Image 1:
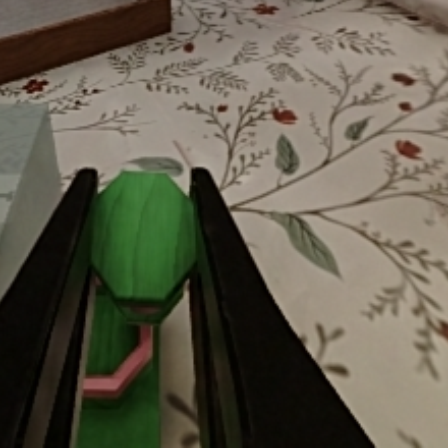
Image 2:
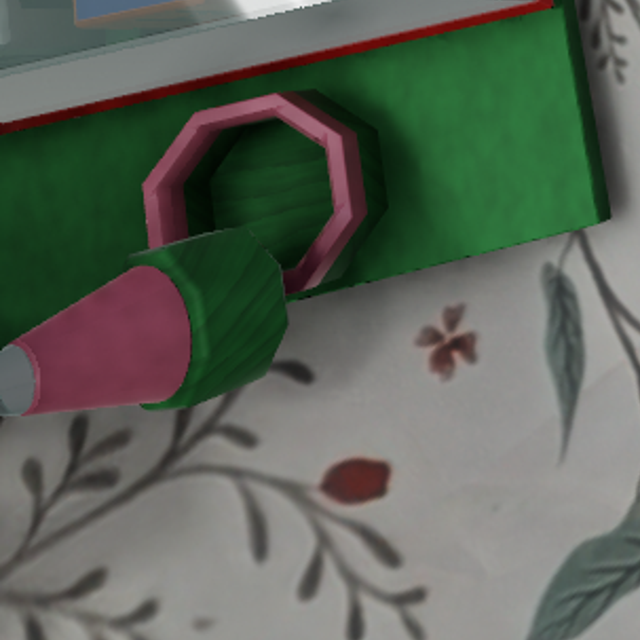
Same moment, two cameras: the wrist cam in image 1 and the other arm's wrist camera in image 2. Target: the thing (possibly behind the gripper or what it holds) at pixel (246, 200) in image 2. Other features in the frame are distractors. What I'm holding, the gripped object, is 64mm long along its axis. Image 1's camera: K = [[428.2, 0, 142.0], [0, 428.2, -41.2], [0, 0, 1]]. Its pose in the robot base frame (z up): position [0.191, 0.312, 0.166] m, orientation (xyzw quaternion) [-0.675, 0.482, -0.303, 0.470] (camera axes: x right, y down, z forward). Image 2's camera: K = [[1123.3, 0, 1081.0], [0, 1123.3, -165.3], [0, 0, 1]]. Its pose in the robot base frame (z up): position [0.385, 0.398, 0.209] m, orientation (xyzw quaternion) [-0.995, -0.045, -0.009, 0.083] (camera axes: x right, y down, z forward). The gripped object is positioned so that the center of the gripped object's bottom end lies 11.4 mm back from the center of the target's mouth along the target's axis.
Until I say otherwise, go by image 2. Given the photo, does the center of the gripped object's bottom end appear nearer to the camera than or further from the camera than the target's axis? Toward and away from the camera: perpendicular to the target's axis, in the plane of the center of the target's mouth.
Nearer
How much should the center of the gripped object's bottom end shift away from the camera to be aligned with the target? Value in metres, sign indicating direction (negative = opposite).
0.005
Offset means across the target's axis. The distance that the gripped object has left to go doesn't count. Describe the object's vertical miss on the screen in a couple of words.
Too far down
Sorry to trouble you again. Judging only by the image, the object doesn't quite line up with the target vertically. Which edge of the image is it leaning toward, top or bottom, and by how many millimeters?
Bottom, 15 mm
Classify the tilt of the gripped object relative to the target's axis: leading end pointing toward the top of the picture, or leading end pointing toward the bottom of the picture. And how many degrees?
Up, 1 degree
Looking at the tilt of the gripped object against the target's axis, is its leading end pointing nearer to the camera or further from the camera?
Nearer
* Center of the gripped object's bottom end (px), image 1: [145, 277]
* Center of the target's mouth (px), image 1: [98, 320]
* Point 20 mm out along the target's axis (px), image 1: [92, 277]
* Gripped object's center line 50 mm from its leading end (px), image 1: [143, 244]
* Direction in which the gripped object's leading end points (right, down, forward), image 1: [0.02, 0.69, 0.73]
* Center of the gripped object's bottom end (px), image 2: [241, 301]
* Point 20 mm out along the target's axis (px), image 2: [148, 222]
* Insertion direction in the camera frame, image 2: [-0.03, 0.16, 0.99]
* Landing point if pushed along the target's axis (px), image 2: [292, 284]
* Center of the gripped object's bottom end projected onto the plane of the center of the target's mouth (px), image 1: [147, 301]
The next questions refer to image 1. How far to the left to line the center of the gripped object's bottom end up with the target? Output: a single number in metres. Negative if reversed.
0.015
